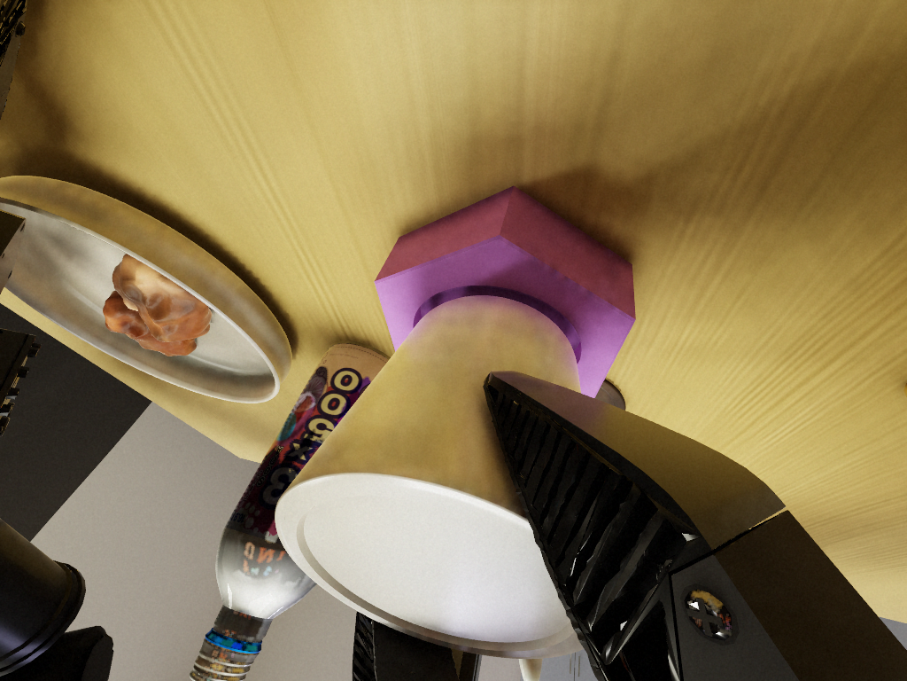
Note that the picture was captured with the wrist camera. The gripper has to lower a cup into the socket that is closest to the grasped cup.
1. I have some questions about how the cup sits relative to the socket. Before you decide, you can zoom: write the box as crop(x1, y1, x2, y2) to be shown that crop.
crop(280, 201, 760, 681)
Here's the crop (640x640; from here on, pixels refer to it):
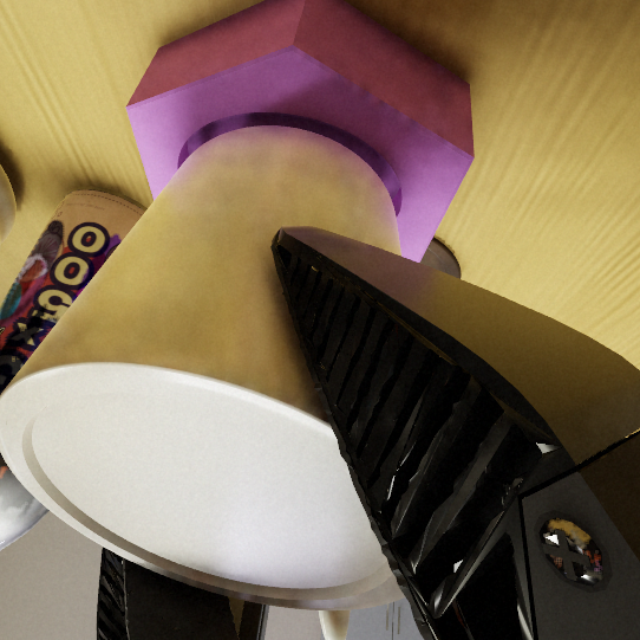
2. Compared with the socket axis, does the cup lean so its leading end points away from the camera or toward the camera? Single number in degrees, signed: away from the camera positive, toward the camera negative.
19
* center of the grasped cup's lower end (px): (277, 222)
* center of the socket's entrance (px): (283, 193)
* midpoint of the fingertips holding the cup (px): (183, 292)
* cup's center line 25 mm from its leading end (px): (264, 272)
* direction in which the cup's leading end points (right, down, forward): [0.23, -0.54, 0.81]
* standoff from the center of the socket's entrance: 13.1 mm
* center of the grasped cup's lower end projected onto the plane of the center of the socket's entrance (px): (284, 193)
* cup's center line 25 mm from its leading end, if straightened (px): (262, 287)
